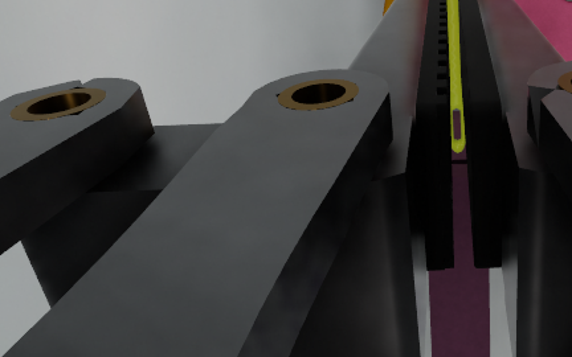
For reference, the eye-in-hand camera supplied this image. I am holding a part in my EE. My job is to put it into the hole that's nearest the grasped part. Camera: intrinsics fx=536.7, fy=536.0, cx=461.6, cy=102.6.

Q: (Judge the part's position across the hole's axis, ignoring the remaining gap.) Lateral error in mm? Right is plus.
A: -0.7 mm
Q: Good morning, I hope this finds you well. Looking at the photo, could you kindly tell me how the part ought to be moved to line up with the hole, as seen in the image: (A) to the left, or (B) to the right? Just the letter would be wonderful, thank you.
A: B
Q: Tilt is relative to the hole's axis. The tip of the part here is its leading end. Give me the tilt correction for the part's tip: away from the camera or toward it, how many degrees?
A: Toward the camera, 15.7°
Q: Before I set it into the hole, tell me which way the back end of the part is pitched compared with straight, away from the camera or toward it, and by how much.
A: Toward the camera by 15.7°
